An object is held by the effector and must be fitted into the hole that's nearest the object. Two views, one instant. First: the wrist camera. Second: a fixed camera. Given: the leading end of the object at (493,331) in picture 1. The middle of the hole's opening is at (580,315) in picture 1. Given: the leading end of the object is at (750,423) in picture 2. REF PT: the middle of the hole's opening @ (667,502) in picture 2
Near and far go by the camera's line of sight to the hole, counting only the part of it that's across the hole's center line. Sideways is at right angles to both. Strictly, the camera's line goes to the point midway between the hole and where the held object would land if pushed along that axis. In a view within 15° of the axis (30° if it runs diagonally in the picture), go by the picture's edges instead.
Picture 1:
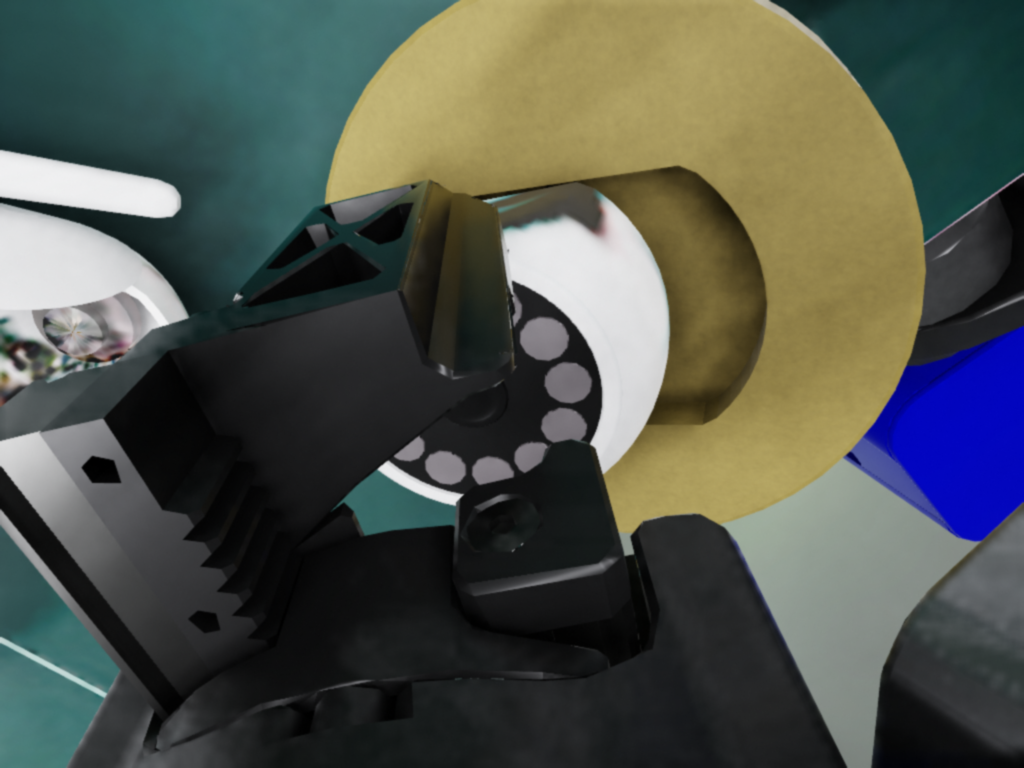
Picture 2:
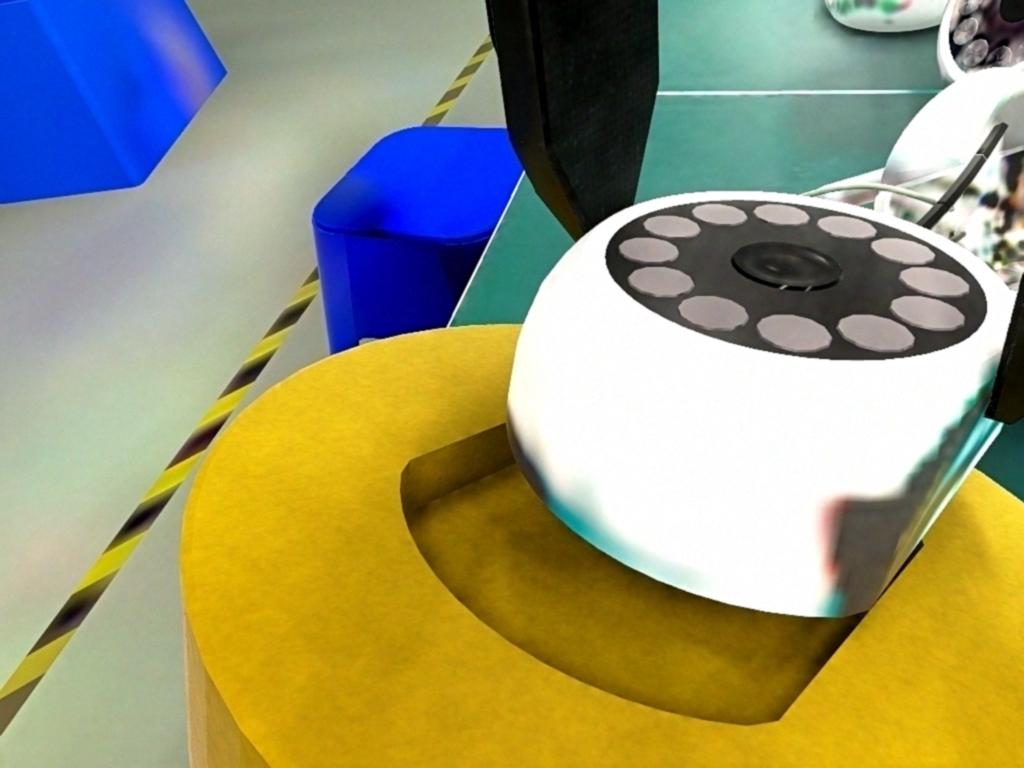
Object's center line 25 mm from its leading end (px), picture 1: (473,385)
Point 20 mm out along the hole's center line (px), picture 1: (558,356)
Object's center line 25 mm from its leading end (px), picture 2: (781,289)
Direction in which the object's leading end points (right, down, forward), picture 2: [-0.01, 0.83, 0.56]
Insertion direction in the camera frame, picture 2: [-0.15, 0.88, 0.44]
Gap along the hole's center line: 9.2 mm
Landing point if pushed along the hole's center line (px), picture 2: (735,469)
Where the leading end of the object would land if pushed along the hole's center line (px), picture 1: (506,314)

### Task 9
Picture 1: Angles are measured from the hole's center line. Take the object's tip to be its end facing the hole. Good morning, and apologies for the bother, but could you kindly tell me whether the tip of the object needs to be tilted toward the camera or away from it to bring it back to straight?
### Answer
Toward

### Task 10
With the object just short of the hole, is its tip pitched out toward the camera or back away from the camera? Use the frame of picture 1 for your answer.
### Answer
Back away from the camera

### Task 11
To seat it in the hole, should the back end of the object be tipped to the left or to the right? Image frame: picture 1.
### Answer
left

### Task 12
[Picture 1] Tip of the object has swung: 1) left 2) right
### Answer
1

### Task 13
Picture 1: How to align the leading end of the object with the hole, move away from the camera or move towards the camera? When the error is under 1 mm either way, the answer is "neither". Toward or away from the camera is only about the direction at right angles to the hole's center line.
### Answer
Towards

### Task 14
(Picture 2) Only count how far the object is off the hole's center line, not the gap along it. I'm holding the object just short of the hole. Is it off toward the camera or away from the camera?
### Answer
It's off away from the camera.

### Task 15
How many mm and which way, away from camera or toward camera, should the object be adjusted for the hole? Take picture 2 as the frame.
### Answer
17.1 mm toward the camera.
